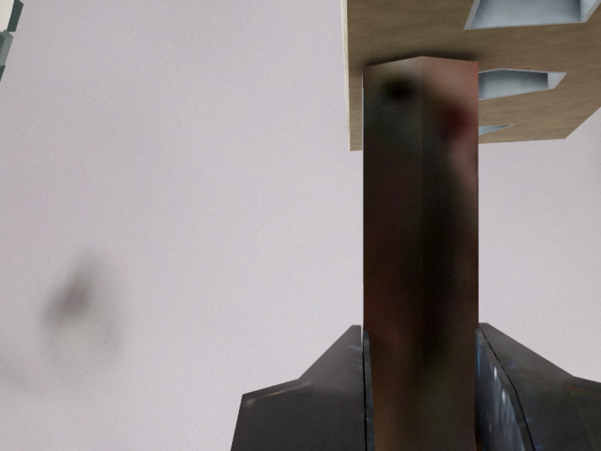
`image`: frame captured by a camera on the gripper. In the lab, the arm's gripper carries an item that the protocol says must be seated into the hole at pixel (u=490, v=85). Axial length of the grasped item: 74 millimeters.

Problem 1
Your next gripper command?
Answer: Tilt the item's back end 2 degrees away from the camera, pivoting on its leading end. Shift the item 8.9 mm right and 13.8 mm away from the camera. Then guide it straight in.
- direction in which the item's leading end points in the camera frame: [-0.04, -1.00, 0.01]
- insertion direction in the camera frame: [-0.05, -1.00, -0.03]
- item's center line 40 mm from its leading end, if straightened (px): [433, 405]
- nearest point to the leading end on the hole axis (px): [491, 91]
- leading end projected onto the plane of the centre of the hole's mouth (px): [418, 66]
